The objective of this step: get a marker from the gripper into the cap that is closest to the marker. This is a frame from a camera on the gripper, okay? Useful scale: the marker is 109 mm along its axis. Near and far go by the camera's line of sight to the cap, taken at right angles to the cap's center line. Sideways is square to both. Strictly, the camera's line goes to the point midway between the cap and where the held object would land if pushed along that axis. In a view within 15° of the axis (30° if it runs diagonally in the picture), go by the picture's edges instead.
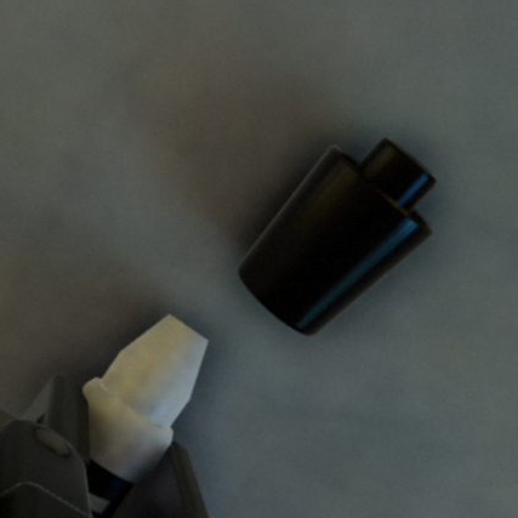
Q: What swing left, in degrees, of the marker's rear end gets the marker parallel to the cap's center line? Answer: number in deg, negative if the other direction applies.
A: 7
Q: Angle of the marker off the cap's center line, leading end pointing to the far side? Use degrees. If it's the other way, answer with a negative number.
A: 19
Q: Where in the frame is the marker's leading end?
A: (188, 327)
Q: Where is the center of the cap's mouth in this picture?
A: (276, 300)
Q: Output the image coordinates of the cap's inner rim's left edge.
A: (241, 269)
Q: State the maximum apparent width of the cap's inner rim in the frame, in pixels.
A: 93 px
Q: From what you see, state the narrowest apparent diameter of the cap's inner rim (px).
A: 22 px
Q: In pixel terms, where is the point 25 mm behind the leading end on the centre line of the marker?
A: (105, 445)
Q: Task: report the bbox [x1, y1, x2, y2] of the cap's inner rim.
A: [240, 269, 311, 332]
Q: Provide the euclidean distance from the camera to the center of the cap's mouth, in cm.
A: 12.8 cm
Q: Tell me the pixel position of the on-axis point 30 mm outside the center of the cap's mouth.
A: (158, 423)
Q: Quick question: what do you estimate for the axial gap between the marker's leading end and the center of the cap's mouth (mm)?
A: 13.7 mm
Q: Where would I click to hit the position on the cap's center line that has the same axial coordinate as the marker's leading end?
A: (219, 360)
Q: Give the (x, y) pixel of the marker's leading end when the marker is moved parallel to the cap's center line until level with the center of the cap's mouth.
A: (243, 267)
